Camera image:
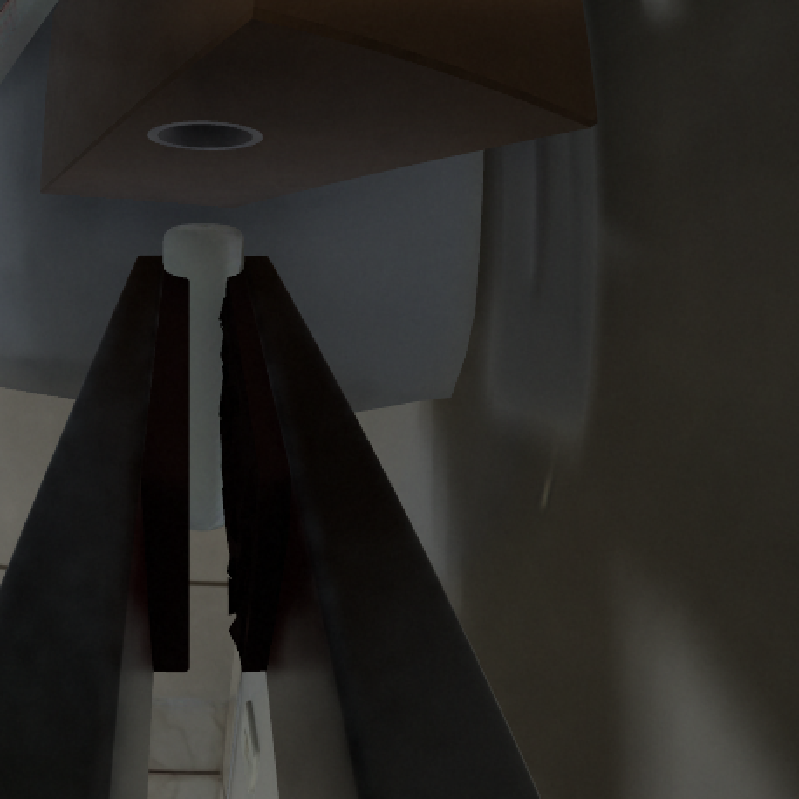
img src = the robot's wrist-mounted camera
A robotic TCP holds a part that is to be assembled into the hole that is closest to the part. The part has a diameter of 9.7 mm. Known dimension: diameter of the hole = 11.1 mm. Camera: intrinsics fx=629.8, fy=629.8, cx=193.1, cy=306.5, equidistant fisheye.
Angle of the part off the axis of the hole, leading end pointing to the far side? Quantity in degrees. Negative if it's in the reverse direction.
-12

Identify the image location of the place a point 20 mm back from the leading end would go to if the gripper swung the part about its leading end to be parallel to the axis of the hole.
[200, 393]

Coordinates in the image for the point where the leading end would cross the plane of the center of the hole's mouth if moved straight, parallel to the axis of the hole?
[205, 140]

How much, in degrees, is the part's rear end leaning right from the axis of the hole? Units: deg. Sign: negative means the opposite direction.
+1

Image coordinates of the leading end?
[204, 226]

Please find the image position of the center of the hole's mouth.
[205, 136]

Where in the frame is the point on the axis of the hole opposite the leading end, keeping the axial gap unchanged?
[203, 224]

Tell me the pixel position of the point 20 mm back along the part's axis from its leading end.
[202, 385]

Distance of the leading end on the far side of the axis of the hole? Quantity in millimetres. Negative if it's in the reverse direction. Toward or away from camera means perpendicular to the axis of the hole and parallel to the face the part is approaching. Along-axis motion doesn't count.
+2

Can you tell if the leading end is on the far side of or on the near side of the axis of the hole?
Far side

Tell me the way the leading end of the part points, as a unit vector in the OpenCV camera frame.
[0.00, -0.97, -0.23]
